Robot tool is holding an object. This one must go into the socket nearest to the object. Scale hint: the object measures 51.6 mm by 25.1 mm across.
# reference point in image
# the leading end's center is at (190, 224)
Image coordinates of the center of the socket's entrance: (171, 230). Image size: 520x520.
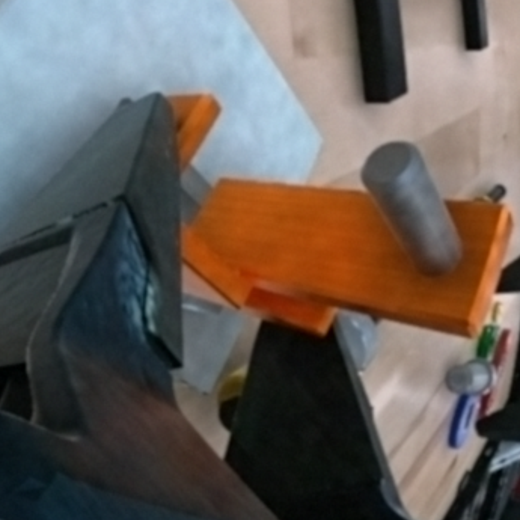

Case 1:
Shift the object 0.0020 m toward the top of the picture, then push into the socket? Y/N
No. That move goes the wrong way. Tilt the object's tail end 5.0° to the far side, pivoting on its leading end. Turn it 2.3° counterclockwise, as seen from its tail end. Move the object 0.0020 m toward the bottom of the picture. Then guide it straight in.
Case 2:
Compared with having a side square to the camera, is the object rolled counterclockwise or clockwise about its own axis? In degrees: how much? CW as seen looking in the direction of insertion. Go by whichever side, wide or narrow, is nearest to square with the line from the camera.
Clockwise, 24.9°
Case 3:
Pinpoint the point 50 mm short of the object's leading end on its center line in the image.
(419, 266)
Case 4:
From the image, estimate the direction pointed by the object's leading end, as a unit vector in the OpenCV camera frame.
[-0.65, -0.04, 0.76]
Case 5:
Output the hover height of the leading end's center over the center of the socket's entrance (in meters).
0.0052 m
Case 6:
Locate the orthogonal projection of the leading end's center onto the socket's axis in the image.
(189, 233)
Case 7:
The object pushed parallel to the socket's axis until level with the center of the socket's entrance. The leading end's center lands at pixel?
(172, 220)
